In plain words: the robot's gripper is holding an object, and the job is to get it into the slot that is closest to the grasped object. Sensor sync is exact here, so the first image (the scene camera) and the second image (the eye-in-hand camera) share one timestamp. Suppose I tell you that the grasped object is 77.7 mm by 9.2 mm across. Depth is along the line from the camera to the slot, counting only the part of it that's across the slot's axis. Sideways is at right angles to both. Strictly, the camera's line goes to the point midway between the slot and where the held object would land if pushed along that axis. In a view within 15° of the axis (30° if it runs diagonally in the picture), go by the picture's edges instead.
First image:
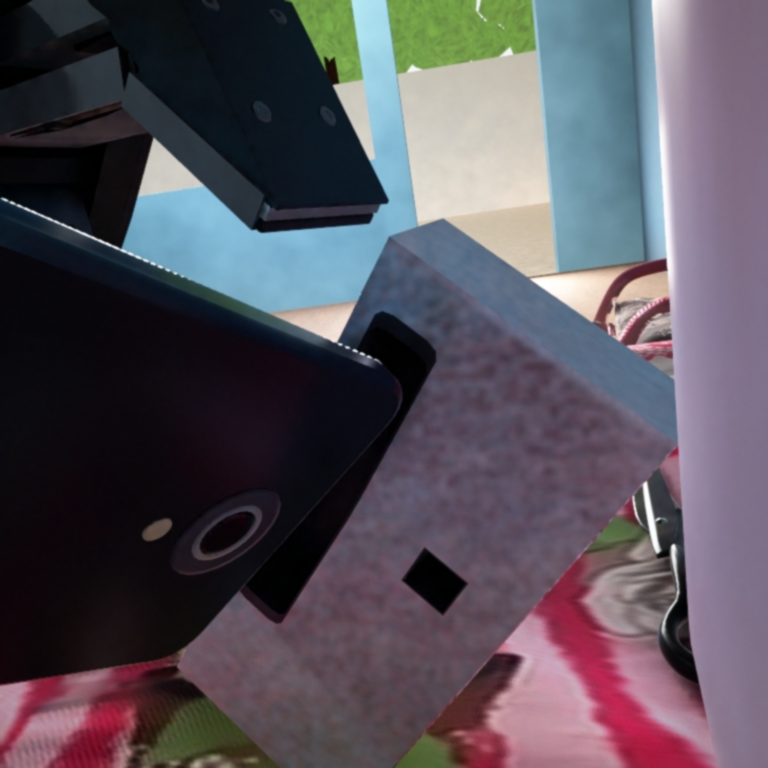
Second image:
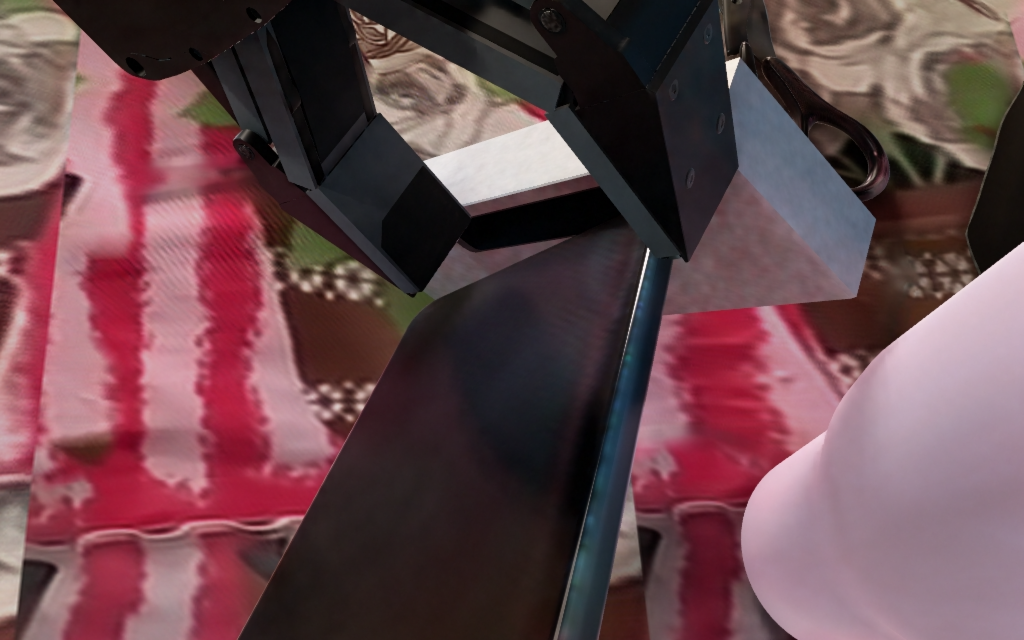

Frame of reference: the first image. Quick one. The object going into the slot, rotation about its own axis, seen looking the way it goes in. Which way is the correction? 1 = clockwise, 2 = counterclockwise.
2
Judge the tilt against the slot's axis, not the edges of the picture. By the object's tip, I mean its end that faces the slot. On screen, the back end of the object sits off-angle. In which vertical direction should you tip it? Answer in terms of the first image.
Down
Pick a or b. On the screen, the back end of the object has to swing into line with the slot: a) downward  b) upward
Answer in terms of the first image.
a
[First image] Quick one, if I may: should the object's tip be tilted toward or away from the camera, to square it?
Toward
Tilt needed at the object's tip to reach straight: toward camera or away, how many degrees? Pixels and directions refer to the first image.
Toward, 19°
